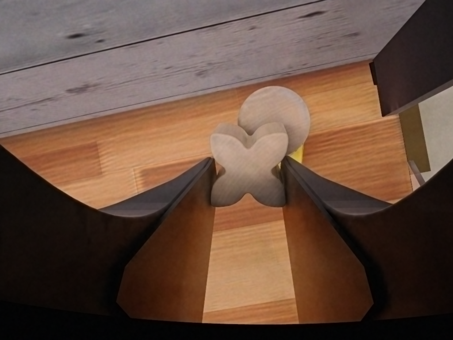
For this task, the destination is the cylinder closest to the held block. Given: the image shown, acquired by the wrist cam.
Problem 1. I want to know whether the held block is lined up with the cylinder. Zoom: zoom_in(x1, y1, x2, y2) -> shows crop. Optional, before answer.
zoom_in(160, 80, 370, 290)
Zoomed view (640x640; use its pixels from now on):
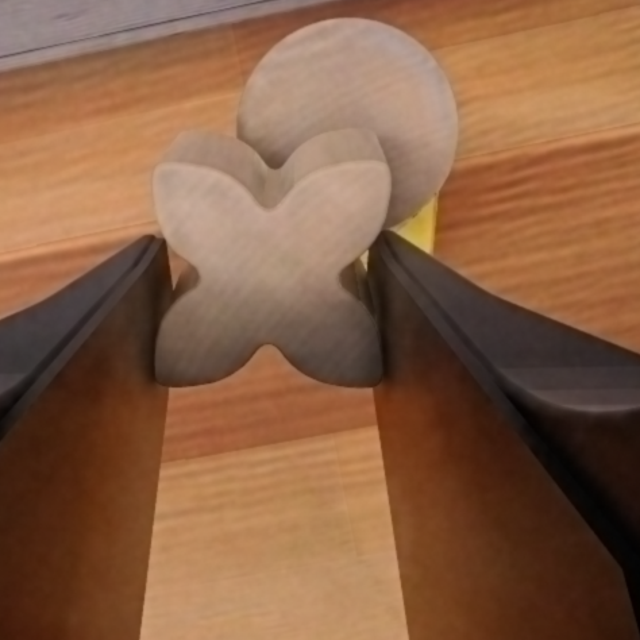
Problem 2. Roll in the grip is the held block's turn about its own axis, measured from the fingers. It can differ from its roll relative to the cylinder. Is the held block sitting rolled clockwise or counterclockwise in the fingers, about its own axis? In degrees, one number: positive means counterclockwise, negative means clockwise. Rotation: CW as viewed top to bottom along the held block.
-1
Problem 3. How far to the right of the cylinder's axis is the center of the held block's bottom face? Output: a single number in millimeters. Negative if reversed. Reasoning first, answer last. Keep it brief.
Bottom at [274, 226], cylinder at [346, 127]
Gap along the axis ≈ 5.3 mm
Pushed straight on, it lands at [276, 229]
Its miss has a component of 70.8 px left
Scale that way ≈ 7.94 px/mm
Offset = 70.8 / 7.94 = 8.9 mm
Final answer: -8.9
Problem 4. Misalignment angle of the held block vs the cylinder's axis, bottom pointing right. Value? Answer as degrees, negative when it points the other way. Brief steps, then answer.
Bottom at [274, 226]
20 mm back along its center line: [269, 267]
If it were straight, that would be at [266, 213]
The difference has a component of 2.3 px right
At about 9.49 px/mm, that's 2.3 / 9.49 = 0.2 mm
Its top leans asin(0.2 / 20) = 1° that way, so its bottom points left
Final answer: -1
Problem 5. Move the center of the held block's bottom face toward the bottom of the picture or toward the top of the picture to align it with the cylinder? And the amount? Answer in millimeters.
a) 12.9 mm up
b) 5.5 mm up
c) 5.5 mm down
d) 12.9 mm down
a
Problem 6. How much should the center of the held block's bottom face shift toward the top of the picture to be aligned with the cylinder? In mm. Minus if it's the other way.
+12.9
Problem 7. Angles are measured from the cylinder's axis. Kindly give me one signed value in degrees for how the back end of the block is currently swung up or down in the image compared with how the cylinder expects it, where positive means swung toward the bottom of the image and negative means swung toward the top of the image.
+16°
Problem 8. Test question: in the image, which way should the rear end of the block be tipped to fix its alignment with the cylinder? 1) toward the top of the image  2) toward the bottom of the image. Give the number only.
1
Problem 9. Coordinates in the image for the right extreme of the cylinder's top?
[460, 125]
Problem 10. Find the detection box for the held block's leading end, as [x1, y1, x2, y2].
[171, 127, 377, 321]
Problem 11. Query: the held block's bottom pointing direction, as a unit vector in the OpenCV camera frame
[0.09, -0.25, 0.96]
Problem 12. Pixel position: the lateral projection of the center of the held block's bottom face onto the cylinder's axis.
[347, 120]
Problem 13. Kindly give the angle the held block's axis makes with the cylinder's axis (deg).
16
